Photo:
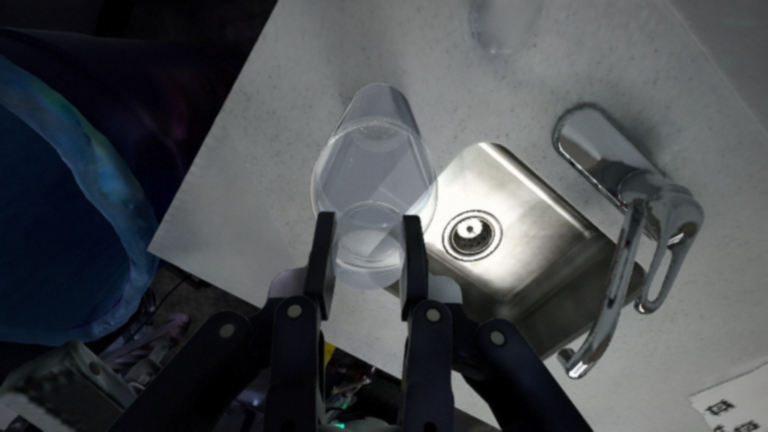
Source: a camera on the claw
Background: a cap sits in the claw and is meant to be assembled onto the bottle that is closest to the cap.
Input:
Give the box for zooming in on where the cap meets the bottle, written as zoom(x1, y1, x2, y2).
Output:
zoom(280, 150, 440, 310)
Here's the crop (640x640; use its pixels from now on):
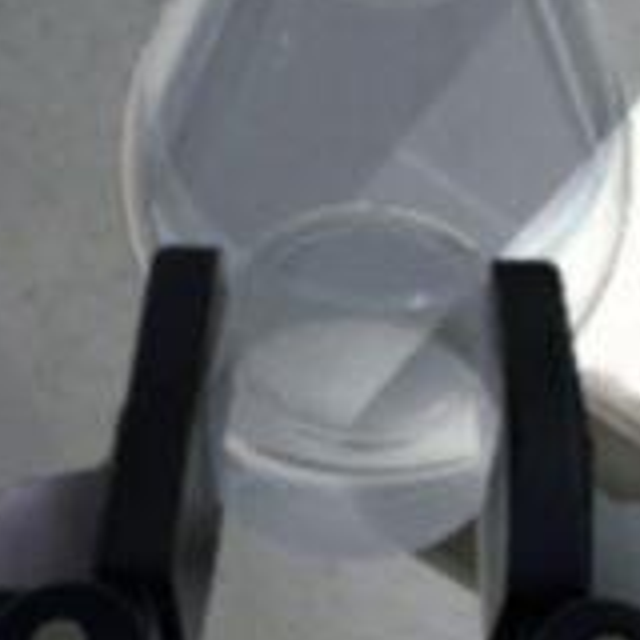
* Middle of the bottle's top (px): [364, 353]
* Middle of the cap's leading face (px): [357, 343]
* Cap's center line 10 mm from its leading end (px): [355, 399]
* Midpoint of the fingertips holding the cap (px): [359, 312]
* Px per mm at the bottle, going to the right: 9.3
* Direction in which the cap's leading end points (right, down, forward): [-0.01, -0.50, 0.87]
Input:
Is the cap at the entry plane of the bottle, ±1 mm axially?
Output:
Yes
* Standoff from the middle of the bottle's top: 0.9 mm
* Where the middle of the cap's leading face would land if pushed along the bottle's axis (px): [358, 338]
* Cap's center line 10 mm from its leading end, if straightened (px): [353, 396]
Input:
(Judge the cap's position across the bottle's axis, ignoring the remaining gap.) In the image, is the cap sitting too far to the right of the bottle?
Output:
No
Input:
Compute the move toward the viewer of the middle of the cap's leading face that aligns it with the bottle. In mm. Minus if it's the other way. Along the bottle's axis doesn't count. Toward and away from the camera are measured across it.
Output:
-1.7
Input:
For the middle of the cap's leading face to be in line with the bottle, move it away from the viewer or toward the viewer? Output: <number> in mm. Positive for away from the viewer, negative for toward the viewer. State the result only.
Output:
+1.7
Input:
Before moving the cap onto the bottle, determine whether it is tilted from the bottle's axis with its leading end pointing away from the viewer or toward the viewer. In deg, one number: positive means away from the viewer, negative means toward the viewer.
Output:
-2
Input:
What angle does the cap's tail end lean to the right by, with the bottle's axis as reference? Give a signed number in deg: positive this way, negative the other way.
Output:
+1
